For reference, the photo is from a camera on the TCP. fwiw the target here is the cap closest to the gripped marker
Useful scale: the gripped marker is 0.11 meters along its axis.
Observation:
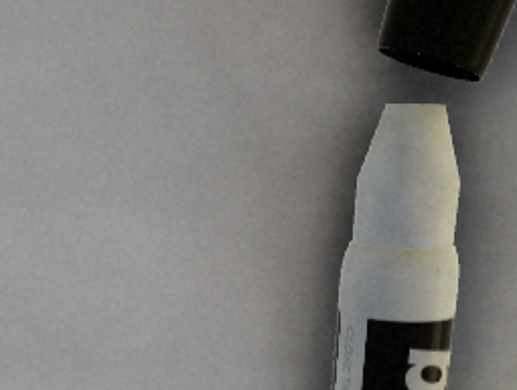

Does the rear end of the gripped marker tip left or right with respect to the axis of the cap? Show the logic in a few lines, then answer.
Leading end at (415, 104)
30 mm back along its center line: (394, 320)
If it were straight, that would be at (345, 313)
The difference has a component of 49.5 px right
At about 6.7 px/mm, that's 49.5 / 6.7 = 7.4 mm
Its rear end leans asin(7.4 / 30) = 14° that way, so its leading end points left
Answer: Right
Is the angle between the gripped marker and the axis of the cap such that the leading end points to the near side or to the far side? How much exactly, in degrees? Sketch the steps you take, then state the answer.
If it were straight, the gripped marker would be seen about 85° from end-on
It's seen about 88° from end-on
Its rear end leans 88 - 85 = 3° to the far side, so its leading end points to the near side
Answer: Near side, 3 degrees
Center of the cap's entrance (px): (429, 62)
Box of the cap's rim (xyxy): [378, 45, 481, 79]
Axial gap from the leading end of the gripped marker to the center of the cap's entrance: 5.5 mm
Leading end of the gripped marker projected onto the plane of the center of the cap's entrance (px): (429, 62)
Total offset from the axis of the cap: 0.0 mm
